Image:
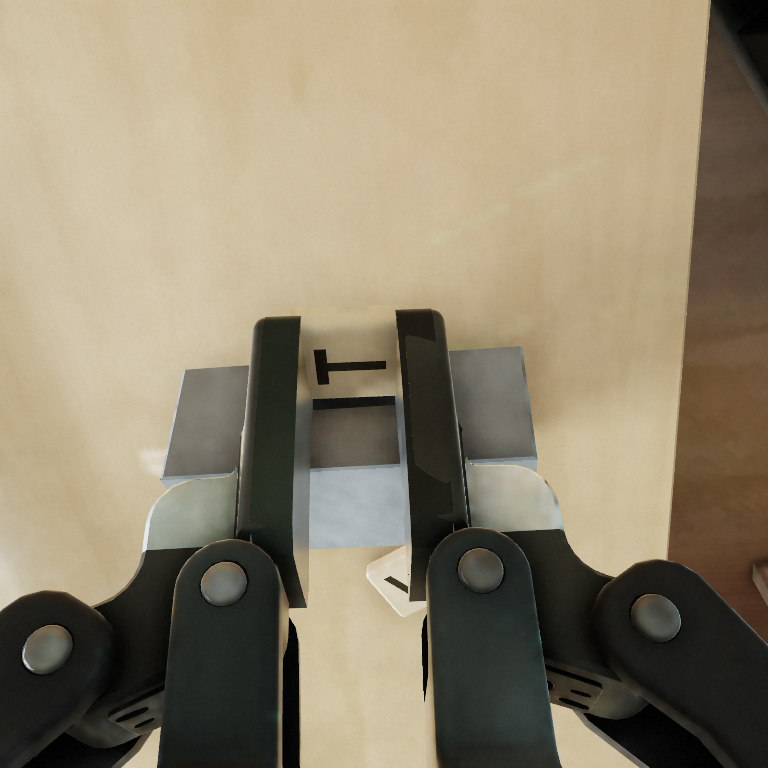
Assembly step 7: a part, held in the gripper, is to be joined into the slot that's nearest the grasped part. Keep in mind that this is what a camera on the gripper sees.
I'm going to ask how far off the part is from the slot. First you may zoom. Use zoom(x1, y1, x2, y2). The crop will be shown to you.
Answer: zoom(260, 270, 470, 480)
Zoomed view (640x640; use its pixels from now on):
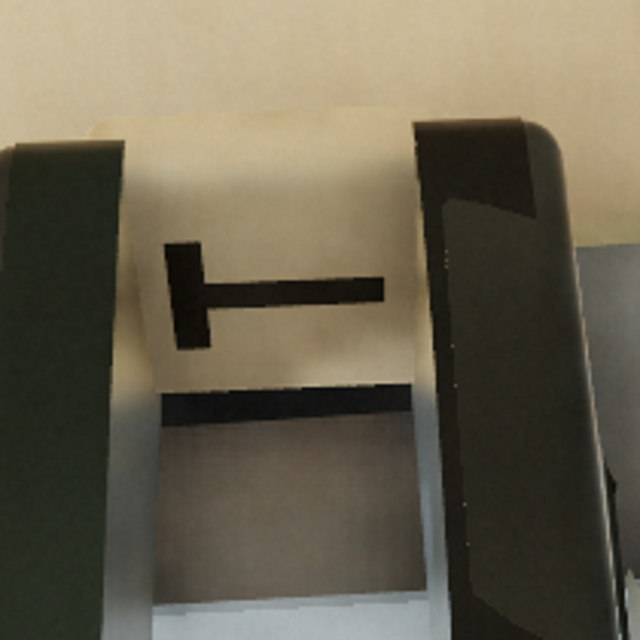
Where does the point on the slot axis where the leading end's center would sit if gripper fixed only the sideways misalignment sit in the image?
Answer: (266,302)
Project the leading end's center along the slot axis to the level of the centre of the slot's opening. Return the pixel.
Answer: (301,433)
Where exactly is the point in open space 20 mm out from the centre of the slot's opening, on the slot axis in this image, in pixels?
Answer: (226,152)
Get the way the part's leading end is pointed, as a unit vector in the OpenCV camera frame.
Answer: [0.00, 0.60, 0.80]
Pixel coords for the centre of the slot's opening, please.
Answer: (284,371)
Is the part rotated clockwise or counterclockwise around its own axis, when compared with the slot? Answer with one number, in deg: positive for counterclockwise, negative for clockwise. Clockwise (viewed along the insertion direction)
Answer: 3
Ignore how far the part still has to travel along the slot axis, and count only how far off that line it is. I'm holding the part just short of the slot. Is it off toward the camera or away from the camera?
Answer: It's off toward the camera.
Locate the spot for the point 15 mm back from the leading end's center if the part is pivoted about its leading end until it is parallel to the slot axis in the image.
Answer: (238,193)
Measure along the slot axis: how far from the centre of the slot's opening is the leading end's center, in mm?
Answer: 6.9 mm
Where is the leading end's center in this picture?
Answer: (283,365)
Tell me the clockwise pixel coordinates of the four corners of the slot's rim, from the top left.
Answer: (111,336), (463,312), (465,408), (102,431)
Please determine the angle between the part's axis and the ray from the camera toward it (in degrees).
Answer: 37°
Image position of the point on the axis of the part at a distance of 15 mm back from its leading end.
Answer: (272,190)
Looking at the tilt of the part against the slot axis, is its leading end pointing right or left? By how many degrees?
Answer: Left, 7°
